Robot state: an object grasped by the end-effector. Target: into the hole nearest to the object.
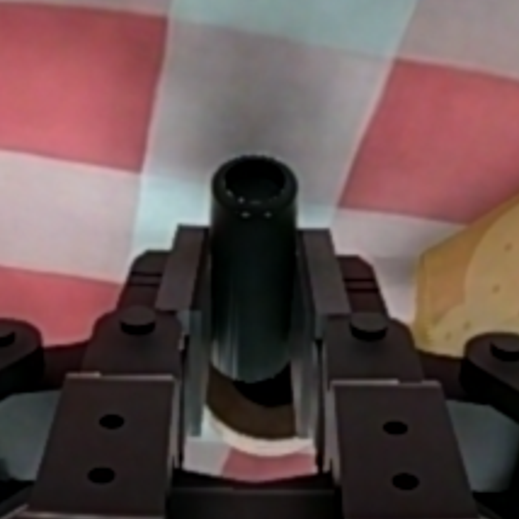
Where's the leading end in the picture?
(250, 348)
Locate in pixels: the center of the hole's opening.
(272, 365)
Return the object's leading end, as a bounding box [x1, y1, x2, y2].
[207, 315, 292, 382]
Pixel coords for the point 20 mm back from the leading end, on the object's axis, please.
(251, 280)
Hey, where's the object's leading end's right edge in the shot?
(292, 348)
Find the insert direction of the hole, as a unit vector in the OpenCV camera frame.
[-0.04, 0.54, 0.84]
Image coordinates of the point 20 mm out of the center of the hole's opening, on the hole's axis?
(275, 338)
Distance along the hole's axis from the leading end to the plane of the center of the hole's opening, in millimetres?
Can't tell exactly from nearly end-on: probably 1 to 20 mm. A side view would settle it.
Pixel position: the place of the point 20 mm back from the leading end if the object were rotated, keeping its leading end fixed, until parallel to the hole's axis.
(251, 315)
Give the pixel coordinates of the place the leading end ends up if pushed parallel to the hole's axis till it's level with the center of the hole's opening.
(249, 367)
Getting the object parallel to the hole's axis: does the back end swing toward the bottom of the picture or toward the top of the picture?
Down
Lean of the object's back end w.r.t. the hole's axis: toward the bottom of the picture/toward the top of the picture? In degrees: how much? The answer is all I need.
21° up
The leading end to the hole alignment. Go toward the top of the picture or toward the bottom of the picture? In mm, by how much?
0.7 mm up
